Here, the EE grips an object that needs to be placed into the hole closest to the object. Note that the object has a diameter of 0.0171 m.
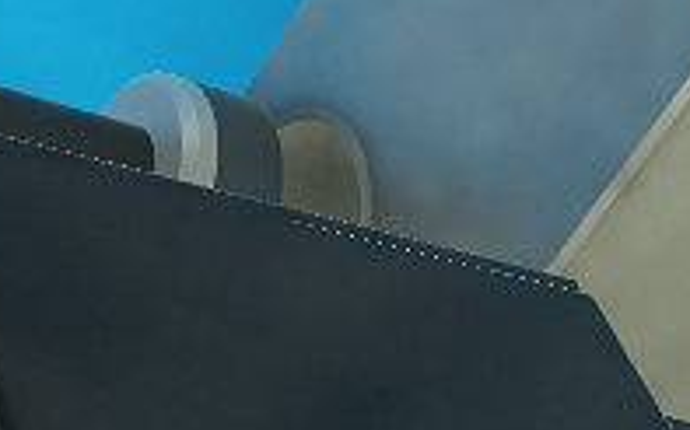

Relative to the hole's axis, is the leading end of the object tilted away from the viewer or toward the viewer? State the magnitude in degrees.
1° toward
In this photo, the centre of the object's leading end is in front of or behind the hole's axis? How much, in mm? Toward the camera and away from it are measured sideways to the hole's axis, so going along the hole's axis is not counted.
6.9 mm behind
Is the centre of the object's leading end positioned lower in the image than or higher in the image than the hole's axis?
higher
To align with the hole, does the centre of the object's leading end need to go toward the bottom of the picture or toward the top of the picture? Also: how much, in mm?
1.4 mm down
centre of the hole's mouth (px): (282, 242)
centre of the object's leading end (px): (222, 206)
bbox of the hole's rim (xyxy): [210, 121, 360, 364]
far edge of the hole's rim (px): (217, 223)
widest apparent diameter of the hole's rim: 249 px
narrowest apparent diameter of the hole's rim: 140 px
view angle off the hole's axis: 56°
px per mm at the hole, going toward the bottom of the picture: 13.5
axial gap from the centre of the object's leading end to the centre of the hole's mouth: 1.4 mm
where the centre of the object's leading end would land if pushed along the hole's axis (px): (237, 211)
